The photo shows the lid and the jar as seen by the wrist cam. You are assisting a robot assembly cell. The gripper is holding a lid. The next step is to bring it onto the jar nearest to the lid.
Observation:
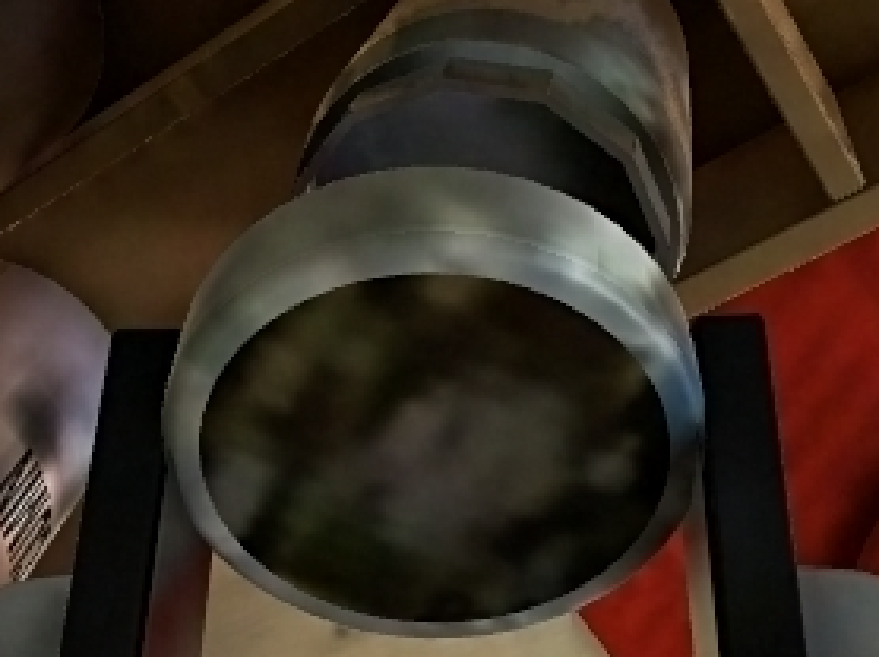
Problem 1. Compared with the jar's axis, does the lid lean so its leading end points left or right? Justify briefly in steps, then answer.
Leading end at (438, 387)
10 mm back along its center line: (437, 452)
If it were straight, that would be at (422, 439)
The difference has a component of 18.2 px right
At about 10.07 px/mm, that's 18.2 / 10.07 = 1.8 mm
Its back end leans asin(1.8 / 10) = 10° that way, so its leading end points left
=> Left
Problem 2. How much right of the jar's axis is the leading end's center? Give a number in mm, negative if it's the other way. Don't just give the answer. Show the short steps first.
Leading end at (438, 387), jar at (473, 264)
Gap along the axis ≈ 29.2 mm
Pushed straight on, it lands at (475, 266)
Its miss has a component of 2.0 px right
Scale that way ≈ 7.99 px/mm
Offset = 2.0 / 7.99 = 0.3 mm
=> 0.3
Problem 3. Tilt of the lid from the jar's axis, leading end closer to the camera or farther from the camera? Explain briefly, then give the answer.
Leading end at (438, 387)
10 mm back along its center line: (437, 452)
If it were straight, that would be at (422, 439)
The difference has a component of 9.9 px farther from the camera
At about 8.27 px/mm, that's 9.9 / 8.27 = 1.2 mm
Its back end leans asin(1.2 / 10) = 7° that way, so its leading end points closer to the camera
=> Closer
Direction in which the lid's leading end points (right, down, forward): [0.00, -0.60, 0.80]
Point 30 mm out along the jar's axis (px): (435, 388)
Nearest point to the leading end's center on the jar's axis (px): (436, 385)
